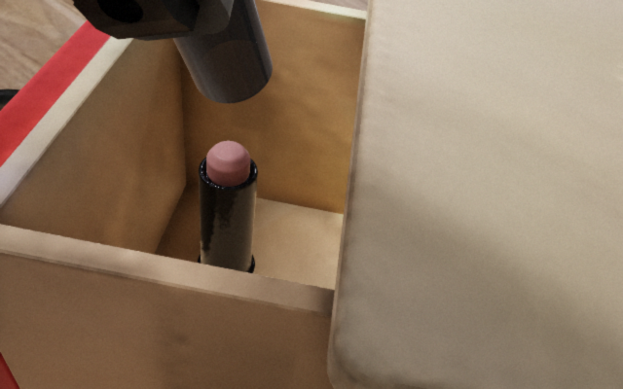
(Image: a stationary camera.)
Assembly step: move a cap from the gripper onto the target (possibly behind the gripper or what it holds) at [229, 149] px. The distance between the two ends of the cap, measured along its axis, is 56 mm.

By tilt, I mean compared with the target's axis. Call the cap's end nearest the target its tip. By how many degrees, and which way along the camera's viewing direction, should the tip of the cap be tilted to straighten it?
20° toward the camera
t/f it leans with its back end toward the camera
true
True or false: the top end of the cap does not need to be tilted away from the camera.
False
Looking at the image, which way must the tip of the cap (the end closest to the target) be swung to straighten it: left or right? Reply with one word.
left
